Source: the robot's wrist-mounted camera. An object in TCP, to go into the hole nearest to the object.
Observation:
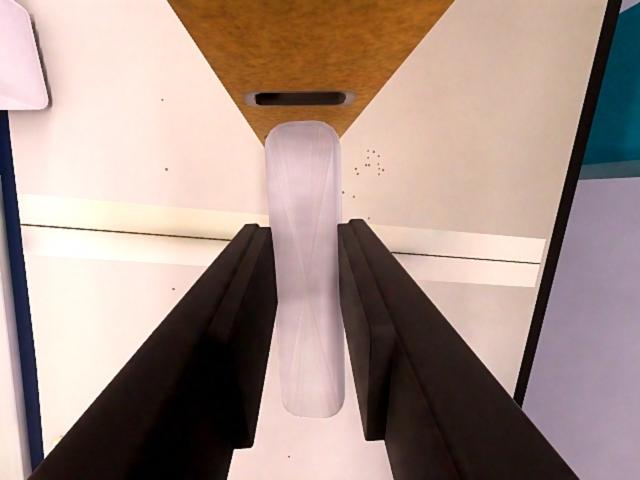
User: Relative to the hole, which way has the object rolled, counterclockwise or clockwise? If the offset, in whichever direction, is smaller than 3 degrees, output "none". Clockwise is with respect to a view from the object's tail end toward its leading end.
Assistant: counterclockwise
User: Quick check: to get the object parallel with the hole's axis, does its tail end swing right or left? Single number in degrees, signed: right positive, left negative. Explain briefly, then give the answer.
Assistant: Leading end at [301, 121]
50 mm back along its center line: [309, 301]
If it were straight, that would be at [310, 300]
The difference has a component of 1.3 px left
At about 3.38 px/mm, that's 1.3 / 3.38 = 0.4 mm
Its tail end leans asin(0.4 / 50) = 0° that way
=> 0
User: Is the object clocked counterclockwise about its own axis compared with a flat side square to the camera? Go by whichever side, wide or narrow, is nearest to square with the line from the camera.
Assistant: yes
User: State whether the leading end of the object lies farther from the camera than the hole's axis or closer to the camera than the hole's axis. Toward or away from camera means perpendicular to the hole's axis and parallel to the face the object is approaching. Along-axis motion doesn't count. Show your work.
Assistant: Leading end at [301, 121], hole at [300, 99]
Gap along the axis ≈ 3.8 mm
Pushed straight in, it lands at [300, 106]
Its miss has a component of 6.8 px farther from the camera
Scale that way ≈ 1.34 px/mm
Offset = 6.8 / 1.34 = 5.1 mm
=> farther
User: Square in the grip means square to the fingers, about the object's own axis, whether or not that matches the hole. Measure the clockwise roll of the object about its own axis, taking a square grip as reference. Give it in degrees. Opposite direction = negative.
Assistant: -7
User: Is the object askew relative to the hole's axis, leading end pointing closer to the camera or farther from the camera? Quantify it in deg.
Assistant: 0 degrees
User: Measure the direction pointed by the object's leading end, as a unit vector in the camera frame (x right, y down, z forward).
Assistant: [-0.03, -0.98, -0.17]
